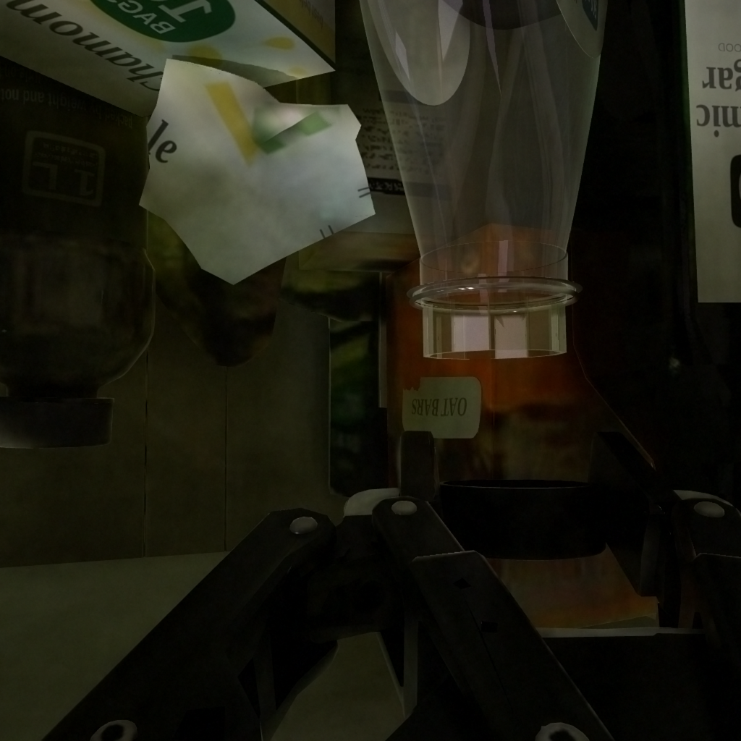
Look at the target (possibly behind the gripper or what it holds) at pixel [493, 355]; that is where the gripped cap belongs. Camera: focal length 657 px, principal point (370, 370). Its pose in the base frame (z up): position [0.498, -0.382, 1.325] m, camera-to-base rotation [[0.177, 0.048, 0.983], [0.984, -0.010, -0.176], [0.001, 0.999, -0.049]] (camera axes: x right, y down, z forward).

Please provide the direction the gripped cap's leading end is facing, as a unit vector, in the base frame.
[0.05, -0.03, -1.00]
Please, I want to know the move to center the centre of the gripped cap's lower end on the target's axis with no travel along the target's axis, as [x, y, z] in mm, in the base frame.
[-3.6, -5.0, 0.0]
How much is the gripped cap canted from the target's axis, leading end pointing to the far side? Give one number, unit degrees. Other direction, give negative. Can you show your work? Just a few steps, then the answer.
If it were straight, the gripped cap would be seen about 97° from end-on
It's seen about 94° from end-on
Its rear end leans 97 - 94 = 3° to the near side, so its leading end points to the far side
Answer: 3
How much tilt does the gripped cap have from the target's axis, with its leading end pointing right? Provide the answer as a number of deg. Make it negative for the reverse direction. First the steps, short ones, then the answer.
Leading end at (515, 482)
10 mm back along its center line: (517, 524)
If it were straight, that would be at (516, 524)
The difference has a component of 1.1 px right
At about 4.29 px/mm, that's 1.1 / 4.29 = 0.3 mm
Its rear end leans asin(0.3 / 10) = 2° that way, so its leading end points left
Answer: -2
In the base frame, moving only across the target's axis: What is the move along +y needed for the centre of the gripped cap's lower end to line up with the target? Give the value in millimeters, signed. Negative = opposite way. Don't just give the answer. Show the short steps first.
Move right ≈ -5.0 mm, along [-0.02, 1.00, 0.00]
Move to the far side ≈ -3.8 mm, along [1.00, 0.02, 0.00]
y: -5.0 × 1.0 + -3.8 × 0.02 = -5.1 mm
Answer: -5.1
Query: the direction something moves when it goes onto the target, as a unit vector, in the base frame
[0.00, 0.00, -1.00]
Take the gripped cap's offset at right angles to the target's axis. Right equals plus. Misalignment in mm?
5.0 mm
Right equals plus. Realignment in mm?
-5.0 mm
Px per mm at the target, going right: 4.3
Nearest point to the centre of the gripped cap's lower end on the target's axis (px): (494, 483)
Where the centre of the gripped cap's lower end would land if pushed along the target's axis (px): (514, 356)
